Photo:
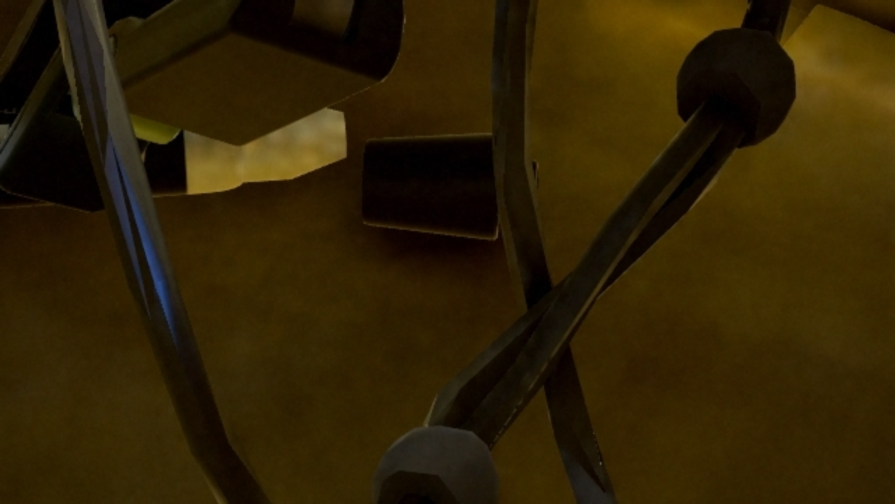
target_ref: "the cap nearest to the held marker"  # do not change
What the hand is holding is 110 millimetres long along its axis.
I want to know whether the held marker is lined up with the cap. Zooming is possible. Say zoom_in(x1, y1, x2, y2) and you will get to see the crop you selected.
zoom_in(130, 0, 450, 320)
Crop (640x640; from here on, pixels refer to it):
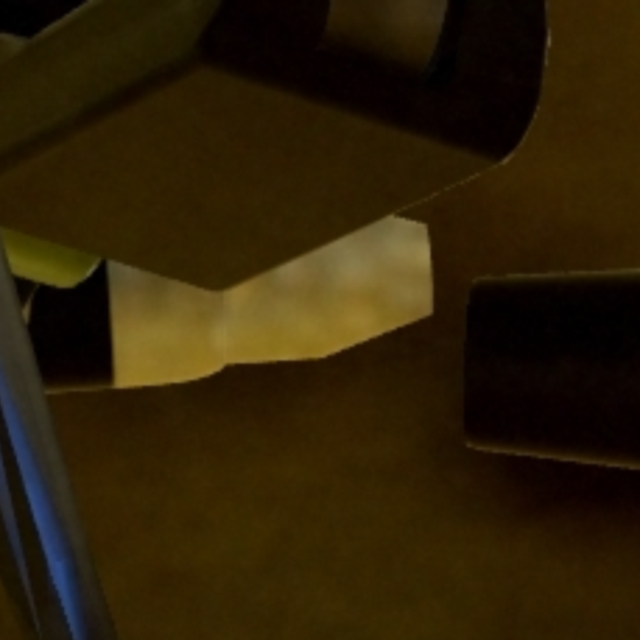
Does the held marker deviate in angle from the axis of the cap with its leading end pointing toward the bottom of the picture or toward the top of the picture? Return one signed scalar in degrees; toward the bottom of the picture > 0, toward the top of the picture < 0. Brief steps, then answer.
Leading end at (428, 269)
30 mm back along its center line: (91, 292)
If it were straight, that would be at (93, 256)
The difference has a component of 35.5 px toward the bottom of the picture
At about 11.26 px/mm, that's 35.5 / 11.26 = 3.2 mm
Its rear end leans asin(3.2 / 30) = 6° that way, so its leading end points toward the top of the picture
Answer: -6
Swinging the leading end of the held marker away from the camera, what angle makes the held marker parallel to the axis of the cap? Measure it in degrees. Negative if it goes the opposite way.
-8
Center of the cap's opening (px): (473, 362)
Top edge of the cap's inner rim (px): (476, 280)
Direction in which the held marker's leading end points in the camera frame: [0.99, -0.07, 0.09]
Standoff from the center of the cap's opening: 4.3 mm
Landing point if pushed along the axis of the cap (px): (476, 271)
